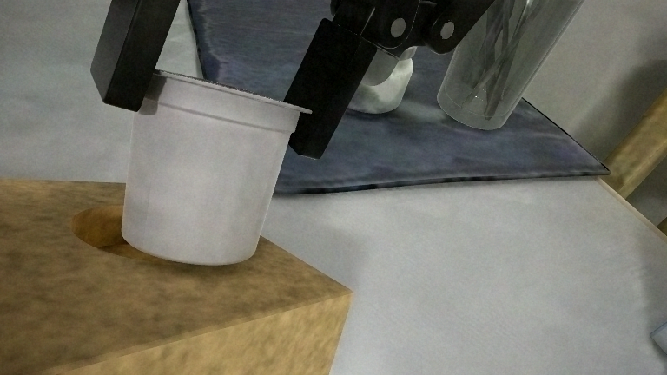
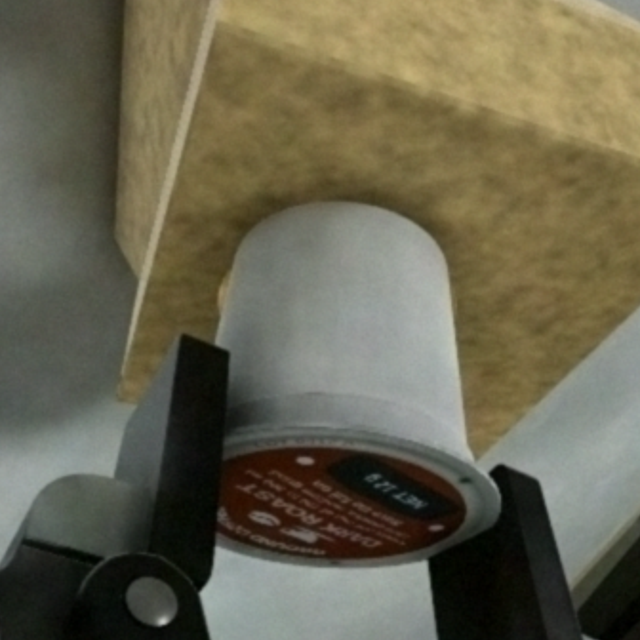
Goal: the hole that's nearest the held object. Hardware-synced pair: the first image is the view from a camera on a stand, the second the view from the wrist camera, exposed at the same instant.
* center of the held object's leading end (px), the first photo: (191, 241)
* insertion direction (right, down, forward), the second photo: [0.03, -0.83, 0.55]
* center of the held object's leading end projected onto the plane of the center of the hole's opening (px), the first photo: (189, 246)

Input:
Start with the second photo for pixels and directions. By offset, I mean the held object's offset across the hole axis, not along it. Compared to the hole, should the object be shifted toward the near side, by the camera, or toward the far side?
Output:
Toward the far side, 13 mm.
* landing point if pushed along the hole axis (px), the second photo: (340, 266)
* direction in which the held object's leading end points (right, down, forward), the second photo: [0.05, -0.85, 0.52]
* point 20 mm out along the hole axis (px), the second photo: (334, 402)
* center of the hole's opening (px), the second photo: (337, 312)

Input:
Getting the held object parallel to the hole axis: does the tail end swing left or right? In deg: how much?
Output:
right, 1°

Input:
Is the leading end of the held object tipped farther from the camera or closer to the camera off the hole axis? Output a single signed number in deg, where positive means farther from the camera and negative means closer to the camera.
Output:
-2
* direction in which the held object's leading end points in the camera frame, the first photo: [-0.24, 0.96, 0.14]
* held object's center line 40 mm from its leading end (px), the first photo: (219, 104)

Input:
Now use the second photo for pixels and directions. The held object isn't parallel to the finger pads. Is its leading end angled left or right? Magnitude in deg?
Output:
left, 4°
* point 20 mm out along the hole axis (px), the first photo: (169, 167)
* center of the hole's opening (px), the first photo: (156, 230)
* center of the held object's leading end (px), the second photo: (340, 272)

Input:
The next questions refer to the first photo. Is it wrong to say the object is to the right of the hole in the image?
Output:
No
